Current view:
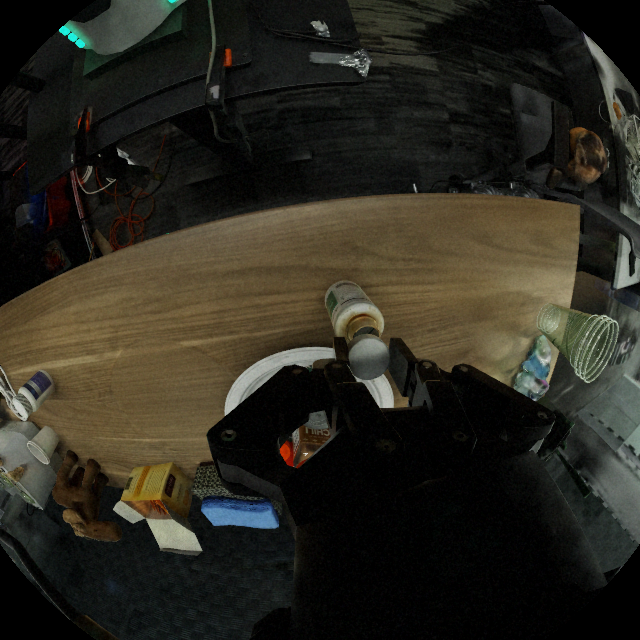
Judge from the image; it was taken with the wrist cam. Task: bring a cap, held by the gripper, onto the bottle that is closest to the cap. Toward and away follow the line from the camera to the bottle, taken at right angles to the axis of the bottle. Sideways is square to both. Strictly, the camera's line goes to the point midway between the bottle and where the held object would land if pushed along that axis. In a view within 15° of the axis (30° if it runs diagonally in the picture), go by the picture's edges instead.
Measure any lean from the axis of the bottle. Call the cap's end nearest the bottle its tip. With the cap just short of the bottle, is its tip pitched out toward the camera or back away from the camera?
Back away from the camera
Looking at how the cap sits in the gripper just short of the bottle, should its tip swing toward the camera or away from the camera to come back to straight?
Its tip should swing 15° toward the camera.
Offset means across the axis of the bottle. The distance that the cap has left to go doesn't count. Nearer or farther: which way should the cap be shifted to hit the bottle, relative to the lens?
Farther
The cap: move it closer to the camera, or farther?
Farther
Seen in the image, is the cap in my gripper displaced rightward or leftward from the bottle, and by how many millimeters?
Leftward, 6 mm
